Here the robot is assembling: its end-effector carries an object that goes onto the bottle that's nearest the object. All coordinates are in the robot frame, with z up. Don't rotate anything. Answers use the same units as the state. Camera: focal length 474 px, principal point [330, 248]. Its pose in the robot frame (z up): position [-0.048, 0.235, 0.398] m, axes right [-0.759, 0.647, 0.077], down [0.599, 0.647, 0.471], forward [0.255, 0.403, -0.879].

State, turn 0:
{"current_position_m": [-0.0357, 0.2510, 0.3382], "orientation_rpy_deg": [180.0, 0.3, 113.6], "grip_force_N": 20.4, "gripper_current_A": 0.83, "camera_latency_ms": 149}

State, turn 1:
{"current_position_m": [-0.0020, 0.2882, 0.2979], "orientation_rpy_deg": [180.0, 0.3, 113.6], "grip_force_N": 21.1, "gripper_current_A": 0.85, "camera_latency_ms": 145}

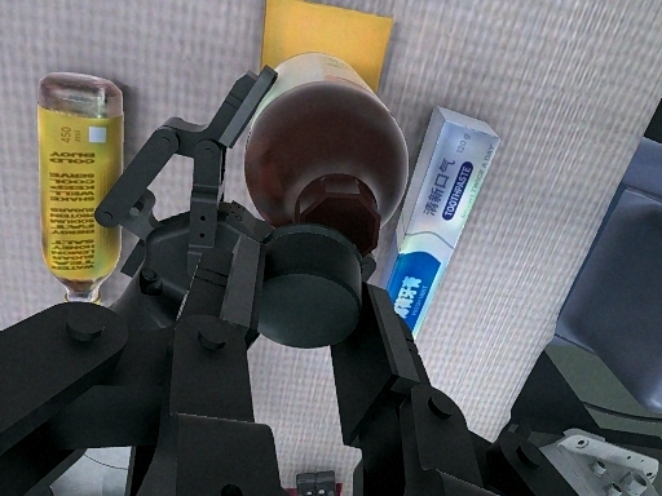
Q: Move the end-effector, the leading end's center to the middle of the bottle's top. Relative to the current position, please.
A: [-0.0120, 0.0000, -0.0051]

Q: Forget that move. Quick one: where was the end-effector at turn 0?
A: [-0.0357, 0.2510, 0.3382]

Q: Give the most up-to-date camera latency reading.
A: 145 ms
